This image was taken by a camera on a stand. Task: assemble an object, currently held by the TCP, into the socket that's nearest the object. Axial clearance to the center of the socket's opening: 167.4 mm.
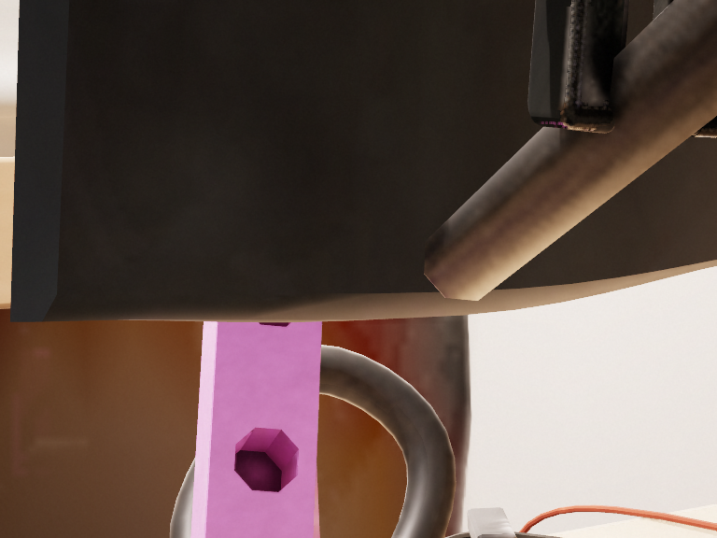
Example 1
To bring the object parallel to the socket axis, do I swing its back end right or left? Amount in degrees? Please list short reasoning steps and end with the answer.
Leading end at (460, 263)
50 mm back along its center line: (544, 190)
If it were straight, that would be at (540, 165)
The difference has a component of 3.4 px right
At about 6.32 px/mm, that's 3.4 / 6.32 = 0.5 mm
Its back end leans asin(0.5 / 50) = 1° that way, so its leading end points left
So: left, 1 degree
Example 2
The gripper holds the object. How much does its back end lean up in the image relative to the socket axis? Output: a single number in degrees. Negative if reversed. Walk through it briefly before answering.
Leading end at (460, 263)
50 mm back along its center line: (544, 190)
If it were straight, that would be at (540, 165)
The difference has a component of 24.9 px down in the image
At about 6.15 px/mm, that's 24.9 / 6.15 = 4.0 mm
Its back end leans asin(4.0 / 50) = 5° that way, so its leading end points up in the image
So: -5
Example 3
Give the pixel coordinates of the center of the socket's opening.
(266, 459)
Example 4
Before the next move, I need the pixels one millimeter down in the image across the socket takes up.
3.9
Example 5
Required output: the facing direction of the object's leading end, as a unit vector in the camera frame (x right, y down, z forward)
[-0.21, 0.22, 0.95]
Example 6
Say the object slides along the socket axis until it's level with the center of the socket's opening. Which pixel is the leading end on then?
(297, 462)
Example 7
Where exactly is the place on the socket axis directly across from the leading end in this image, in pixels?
(416, 258)
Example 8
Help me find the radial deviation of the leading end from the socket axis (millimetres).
8.0 mm
